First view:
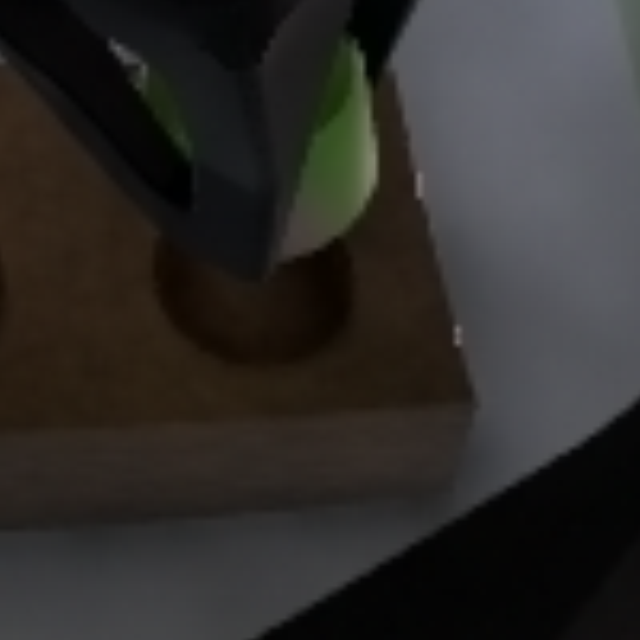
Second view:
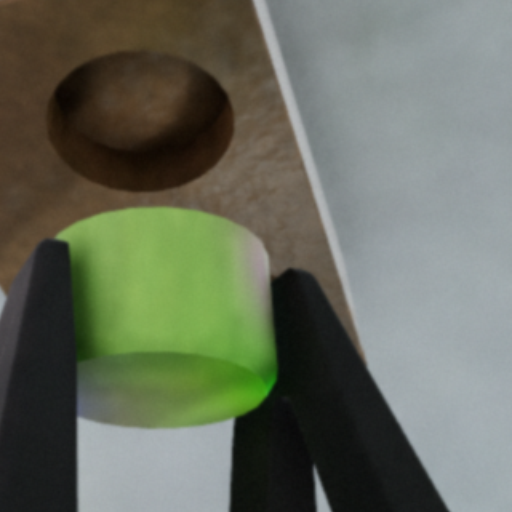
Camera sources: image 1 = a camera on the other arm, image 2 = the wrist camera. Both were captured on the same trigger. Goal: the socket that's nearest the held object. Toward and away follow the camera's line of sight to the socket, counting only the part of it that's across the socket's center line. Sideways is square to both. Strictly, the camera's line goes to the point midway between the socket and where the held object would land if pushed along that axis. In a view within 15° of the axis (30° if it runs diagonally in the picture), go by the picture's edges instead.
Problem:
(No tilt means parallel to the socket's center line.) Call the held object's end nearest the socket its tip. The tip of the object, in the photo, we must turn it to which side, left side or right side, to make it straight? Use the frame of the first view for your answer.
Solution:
left

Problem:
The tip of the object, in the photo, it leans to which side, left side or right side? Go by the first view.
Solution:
right

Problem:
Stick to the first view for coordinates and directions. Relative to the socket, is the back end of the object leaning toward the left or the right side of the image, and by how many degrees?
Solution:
Toward the left side, 12.9 degrees

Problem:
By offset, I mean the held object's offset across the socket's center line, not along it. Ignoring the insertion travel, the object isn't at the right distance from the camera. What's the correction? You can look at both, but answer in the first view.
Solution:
Move it farther from the camera.
